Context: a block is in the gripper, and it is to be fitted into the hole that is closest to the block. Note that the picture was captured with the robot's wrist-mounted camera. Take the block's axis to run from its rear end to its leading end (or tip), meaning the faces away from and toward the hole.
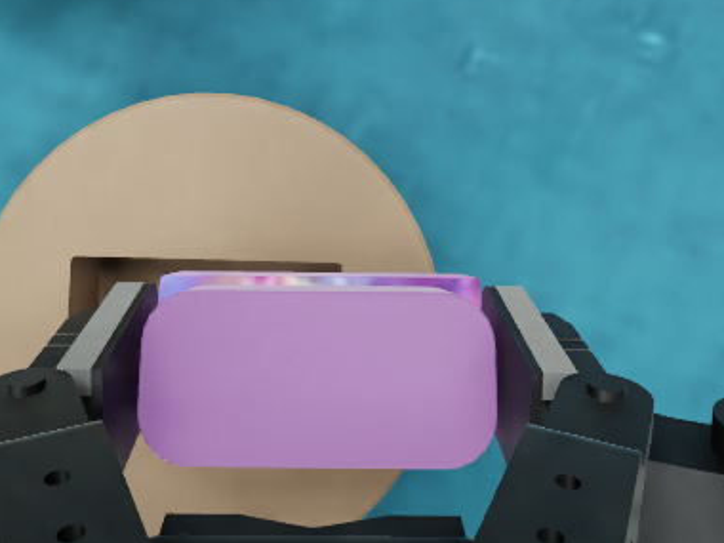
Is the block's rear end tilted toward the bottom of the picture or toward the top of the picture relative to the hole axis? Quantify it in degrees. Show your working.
Leading end at (320, 348)
30 mm back along its center line: (318, 369)
If it were straight, that would be at (315, 386)
The difference has a component of 16.9 px toward the top of the picture
At about 5.91 px/mm, that's 16.9 / 5.91 = 2.9 mm
Its rear end leans asin(2.9 / 30) = 6° that way, so its leading end points toward the bottom of the picture
Final answer: Up, 6 deg
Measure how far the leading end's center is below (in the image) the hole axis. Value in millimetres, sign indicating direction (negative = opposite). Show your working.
Leading end at (320, 348), hole at (203, 330)
Gap along the axis ≈ 14.1 mm
Pushed straight in, it lands at (321, 334)
Its miss has a component of 3.5 px toward the bottom of the picture
Scale that way ≈ 4.48 px/mm
Offset = 3.5 / 4.48 = 0.8 mm
Final answer: 0.8
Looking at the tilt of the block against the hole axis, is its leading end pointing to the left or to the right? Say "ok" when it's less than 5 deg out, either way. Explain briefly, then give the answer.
Leading end at (320, 348)
30 mm back along its center line: (318, 369)
If it were straight, that would be at (315, 386)
The difference has a component of 2.5 px to the right
At about 5.74 px/mm, that's 2.5 / 5.74 = 0.4 mm
Its rear end leans asin(0.4 / 30) = 1° that way, so its leading end points to the left
Final answer: ok
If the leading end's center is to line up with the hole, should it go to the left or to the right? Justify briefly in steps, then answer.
Leading end at (320, 348), hole at (203, 330)
Gap along the axis ≈ 14.1 mm
Pushed straight in, it lands at (321, 334)
Its miss has a component of 118.3 px to the right
Scale that way ≈ 4.37 px/mm
Offset = 118.3 / 4.37 = 27.1 mm
Final answer: Left
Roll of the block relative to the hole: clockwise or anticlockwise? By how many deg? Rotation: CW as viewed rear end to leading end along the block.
Anticlockwise, 1 deg
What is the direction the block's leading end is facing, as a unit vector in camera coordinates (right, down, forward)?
[0.00, 0.19, 0.98]
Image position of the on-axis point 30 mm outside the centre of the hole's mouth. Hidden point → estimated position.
(177, 361)
